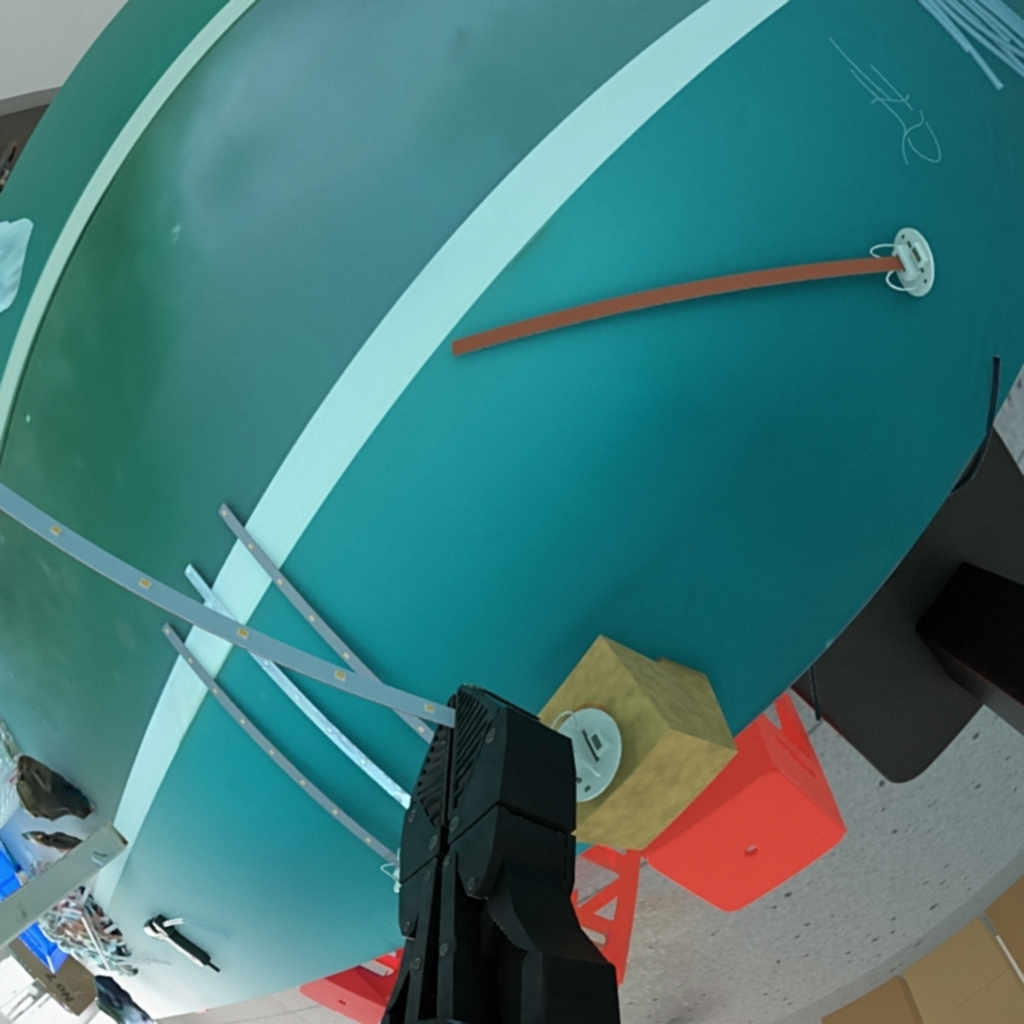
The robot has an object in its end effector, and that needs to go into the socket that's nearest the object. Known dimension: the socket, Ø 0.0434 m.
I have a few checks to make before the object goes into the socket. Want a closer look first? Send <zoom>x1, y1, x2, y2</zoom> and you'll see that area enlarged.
<zoom>130, 340, 700, 910</zoom>
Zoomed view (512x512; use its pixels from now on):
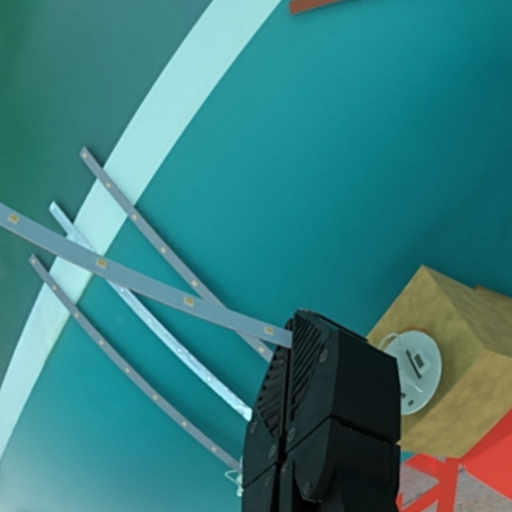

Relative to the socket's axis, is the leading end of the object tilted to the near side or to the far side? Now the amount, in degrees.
Far side, 5°

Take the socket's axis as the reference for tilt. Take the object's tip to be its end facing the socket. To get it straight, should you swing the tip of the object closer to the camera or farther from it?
closer

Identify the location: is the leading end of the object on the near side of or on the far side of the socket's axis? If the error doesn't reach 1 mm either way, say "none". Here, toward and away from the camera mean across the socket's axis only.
Near side

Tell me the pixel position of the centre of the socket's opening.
(404, 363)

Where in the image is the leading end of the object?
(408, 372)

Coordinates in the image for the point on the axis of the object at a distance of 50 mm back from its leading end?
(325, 350)

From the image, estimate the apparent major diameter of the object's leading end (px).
85 px

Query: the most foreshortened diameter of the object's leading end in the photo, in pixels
60 px

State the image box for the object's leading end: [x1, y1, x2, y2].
[378, 331, 442, 414]

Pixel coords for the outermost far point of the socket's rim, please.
(382, 356)

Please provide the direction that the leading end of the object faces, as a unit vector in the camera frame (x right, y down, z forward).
[0.77, 0.46, 0.43]

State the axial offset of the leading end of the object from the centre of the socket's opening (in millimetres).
11 mm

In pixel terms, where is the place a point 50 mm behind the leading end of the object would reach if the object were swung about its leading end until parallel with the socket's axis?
(322, 344)
